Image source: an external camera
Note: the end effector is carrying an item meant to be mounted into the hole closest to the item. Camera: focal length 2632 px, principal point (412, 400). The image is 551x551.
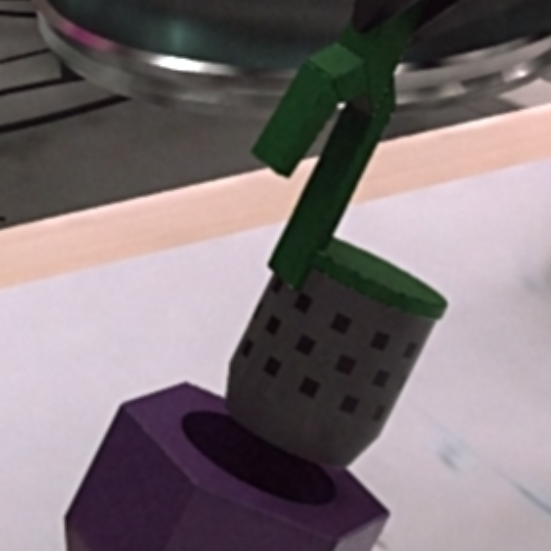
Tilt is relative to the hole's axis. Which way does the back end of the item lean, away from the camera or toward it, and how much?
Away from the camera, 7 degrees.

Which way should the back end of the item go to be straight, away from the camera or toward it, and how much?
Toward the camera, 7 degrees.

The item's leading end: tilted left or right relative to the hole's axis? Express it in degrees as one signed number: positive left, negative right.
-1

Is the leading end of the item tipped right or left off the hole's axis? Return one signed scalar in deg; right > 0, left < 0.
+1
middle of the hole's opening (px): (259, 457)
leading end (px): (286, 435)
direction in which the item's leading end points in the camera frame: [-0.44, 0.88, 0.17]
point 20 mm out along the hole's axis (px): (320, 339)
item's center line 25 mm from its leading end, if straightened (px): (364, 286)
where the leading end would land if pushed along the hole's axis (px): (272, 463)
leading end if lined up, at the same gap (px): (274, 429)
